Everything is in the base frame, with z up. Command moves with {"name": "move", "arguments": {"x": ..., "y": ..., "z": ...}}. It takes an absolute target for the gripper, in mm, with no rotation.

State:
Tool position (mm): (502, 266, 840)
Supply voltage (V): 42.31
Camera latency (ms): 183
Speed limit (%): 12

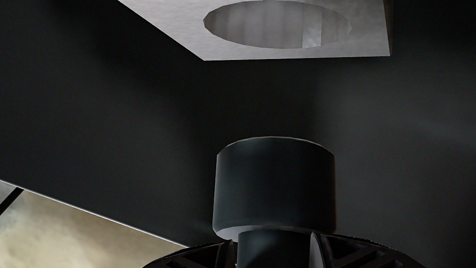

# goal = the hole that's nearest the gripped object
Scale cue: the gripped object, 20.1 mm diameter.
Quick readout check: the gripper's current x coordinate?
502
